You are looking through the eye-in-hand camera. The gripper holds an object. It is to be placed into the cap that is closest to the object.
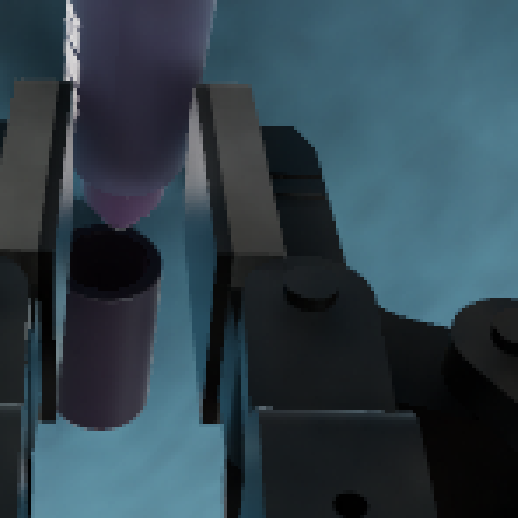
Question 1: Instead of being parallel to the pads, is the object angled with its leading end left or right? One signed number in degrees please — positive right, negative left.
-1
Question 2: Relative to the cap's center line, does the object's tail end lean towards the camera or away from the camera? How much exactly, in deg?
Towards, 22 deg
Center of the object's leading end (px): [119, 225]
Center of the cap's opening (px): [106, 259]
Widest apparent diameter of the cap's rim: 81 px
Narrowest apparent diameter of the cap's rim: 55 px
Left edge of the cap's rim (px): [65, 257]
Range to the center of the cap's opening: 19.6 cm
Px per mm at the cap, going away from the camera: 4.4
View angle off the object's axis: 26 deg
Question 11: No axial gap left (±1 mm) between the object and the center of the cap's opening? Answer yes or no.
No
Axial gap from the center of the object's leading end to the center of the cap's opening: 7.5 mm
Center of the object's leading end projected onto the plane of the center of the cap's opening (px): [116, 262]
